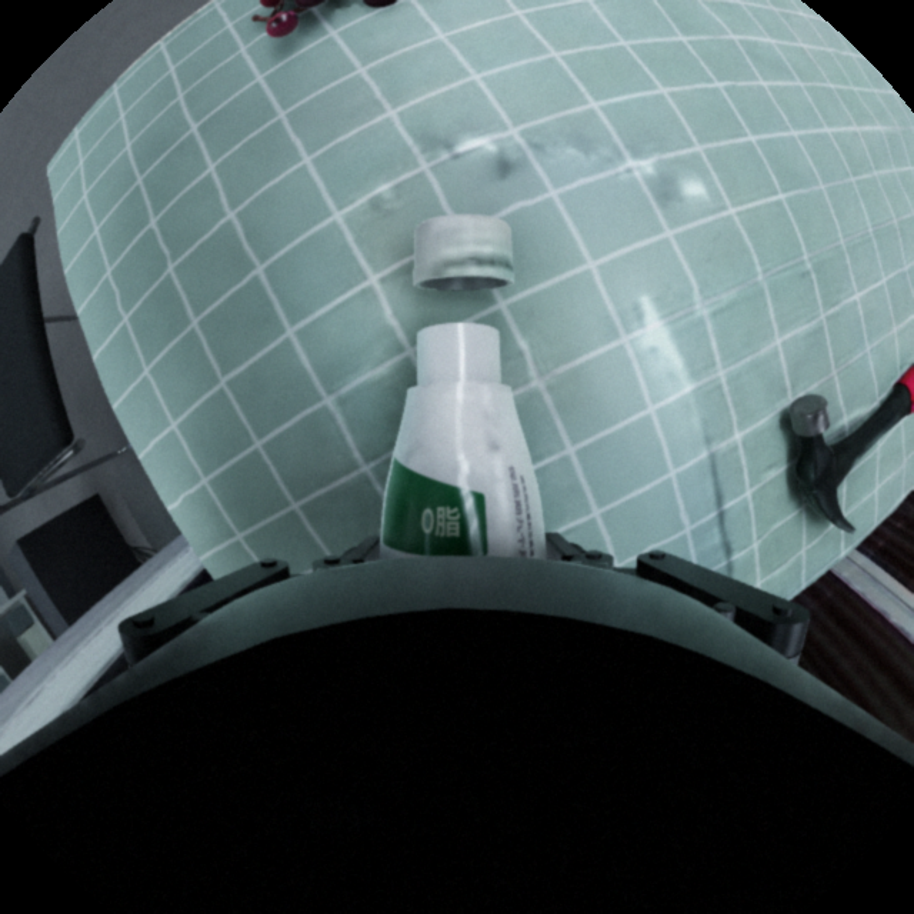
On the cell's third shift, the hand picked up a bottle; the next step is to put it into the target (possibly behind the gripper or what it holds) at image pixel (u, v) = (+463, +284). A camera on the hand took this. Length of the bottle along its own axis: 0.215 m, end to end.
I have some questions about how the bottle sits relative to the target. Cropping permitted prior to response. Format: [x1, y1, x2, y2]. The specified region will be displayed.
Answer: [240, 210, 650, 620]
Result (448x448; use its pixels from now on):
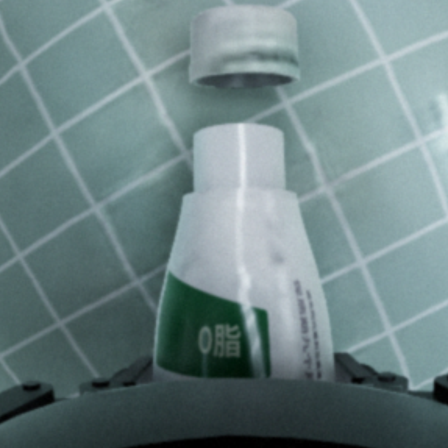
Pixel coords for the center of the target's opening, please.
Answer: (244, 80)
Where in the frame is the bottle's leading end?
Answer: (238, 135)
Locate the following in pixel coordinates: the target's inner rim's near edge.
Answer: (245, 72)
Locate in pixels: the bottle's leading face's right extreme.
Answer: (283, 135)
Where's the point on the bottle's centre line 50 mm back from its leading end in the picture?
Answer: (241, 285)
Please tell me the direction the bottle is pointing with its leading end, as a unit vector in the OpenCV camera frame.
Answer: [-0.02, -1.00, -0.05]
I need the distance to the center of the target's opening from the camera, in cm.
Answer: 15.3 cm
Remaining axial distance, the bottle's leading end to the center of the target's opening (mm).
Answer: 19.5 mm
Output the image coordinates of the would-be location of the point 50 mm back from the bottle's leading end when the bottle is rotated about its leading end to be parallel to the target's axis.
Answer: (241, 278)
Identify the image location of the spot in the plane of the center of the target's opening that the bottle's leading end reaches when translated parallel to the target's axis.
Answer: (237, 79)
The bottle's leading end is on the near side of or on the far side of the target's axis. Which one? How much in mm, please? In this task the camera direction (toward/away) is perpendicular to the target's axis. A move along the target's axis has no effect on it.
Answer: Can't tell exactly from this view: somewhere between 7.0 mm to the near side and 9.0 mm to the far side. A closer look or another angle would help.
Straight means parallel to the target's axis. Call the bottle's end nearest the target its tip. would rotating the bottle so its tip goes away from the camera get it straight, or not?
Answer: no
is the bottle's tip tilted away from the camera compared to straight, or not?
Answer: yes
